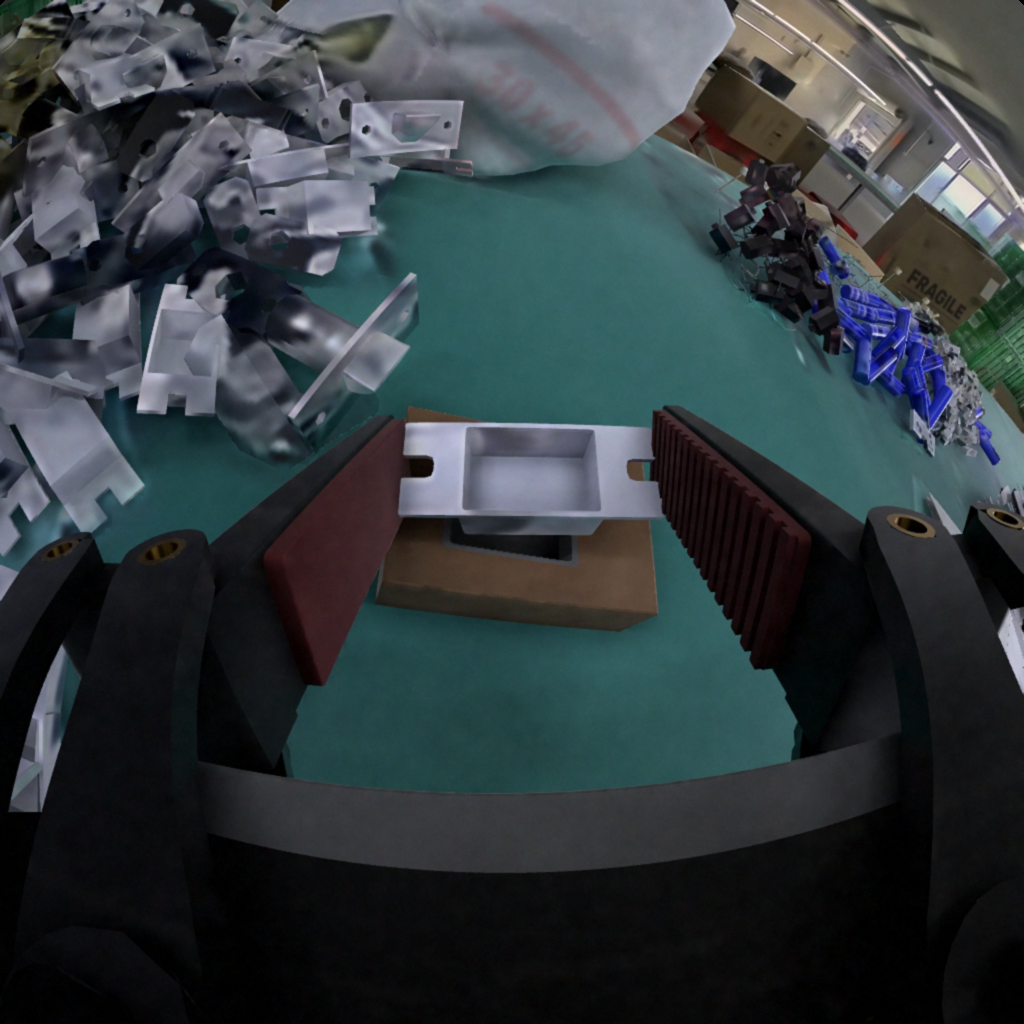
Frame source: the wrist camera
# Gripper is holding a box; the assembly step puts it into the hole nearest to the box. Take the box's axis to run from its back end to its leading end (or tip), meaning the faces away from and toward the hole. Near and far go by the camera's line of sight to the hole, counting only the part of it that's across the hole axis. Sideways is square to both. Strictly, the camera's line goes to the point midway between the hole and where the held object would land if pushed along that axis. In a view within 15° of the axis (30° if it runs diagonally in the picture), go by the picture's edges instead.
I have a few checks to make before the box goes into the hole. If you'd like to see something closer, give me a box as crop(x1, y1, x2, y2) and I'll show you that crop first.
crop(360, 420, 610, 670)
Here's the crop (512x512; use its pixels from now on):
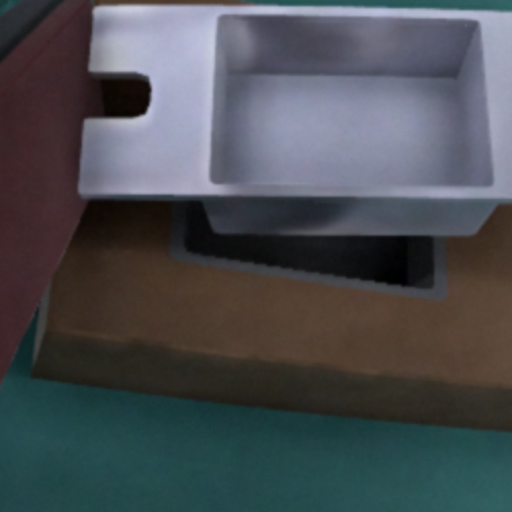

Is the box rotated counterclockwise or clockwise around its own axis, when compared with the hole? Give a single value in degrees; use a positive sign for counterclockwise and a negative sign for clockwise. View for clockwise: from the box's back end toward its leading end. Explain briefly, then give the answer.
Across its leading end, its midline runs from (214, 150) to (471, 153)
Matched to the hole, that would run from (214, 146) to (471, 158)
So it's rolled about 2° counterclockwise
Answer: +2

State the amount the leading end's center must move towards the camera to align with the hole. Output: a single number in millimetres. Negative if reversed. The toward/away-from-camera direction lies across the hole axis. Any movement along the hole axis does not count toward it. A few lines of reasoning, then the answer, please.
Leading end at (343, 152), hole at (316, 186)
Gap along the axis ≈ 11.1 mm
Pushed straight in, it lands at (314, 189)
Its miss has a component of 2.8 px closer to the camera
Scale that way ≈ 6.23 px/mm
Offset = 2.8 / 6.23 = 0.4 mm
Answer: -0.4

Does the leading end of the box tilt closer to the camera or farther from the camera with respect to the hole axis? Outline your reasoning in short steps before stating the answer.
Leading end at (343, 152)
10 mm back along its center line: (348, 115)
If it were straight, that would be at (373, 113)
The difference has a component of 14.3 px closer to the camera
At about 6.75 px/mm, that's 14.3 / 6.75 = 2.1 mm
Its back end leans asin(2.1 / 10) = 12° that way, so its leading end points farther from the camera
Answer: farther

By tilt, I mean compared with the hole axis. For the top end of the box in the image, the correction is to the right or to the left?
right
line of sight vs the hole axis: 33 deg
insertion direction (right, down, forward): [-0.33, 0.42, 0.85]
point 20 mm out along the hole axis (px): (371, 115)
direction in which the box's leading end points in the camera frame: [-0.03, 0.39, 0.92]
